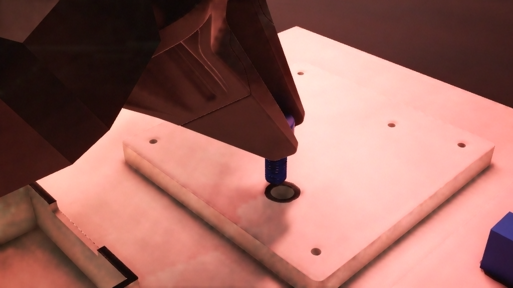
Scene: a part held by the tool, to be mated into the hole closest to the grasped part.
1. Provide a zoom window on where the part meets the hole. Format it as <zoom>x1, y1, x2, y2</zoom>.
<zoom>220, 150, 320, 250</zoom>
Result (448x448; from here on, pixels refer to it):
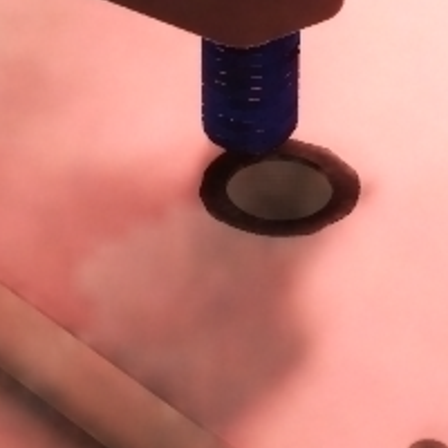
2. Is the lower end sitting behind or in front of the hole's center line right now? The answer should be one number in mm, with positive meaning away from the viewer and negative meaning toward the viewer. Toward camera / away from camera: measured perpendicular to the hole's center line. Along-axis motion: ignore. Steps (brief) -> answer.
Lower end at (250, 121), hole at (279, 186)
Gap along the axis ≈ 2.8 mm
Pushed straight in, it lands at (249, 148)
Its miss has a component of 37.2 px away from the viewer
Scale that way ≈ 7.39 px/mm
Offset = 37.2 / 7.39 = 5.0 mm
Answer: 5.0
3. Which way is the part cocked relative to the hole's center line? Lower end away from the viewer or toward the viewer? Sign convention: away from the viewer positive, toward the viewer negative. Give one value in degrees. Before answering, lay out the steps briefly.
If it were straight, the part would be seen about 53° from end-on
It's seen about 43° from end-on
Its rear end leans 53 - 43 = 10° toward the viewer, so its lower end points away from the viewer
Answer: 10
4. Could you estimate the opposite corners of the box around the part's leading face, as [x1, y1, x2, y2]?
[201, 86, 298, 156]
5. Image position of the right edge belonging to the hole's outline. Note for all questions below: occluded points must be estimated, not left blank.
(333, 187)
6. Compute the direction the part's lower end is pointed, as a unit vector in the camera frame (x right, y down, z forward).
[0.02, 0.73, 0.69]
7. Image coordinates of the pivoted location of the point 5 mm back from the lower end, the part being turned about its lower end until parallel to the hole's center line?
(251, 72)
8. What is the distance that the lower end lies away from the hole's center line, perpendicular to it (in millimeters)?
5.6 mm
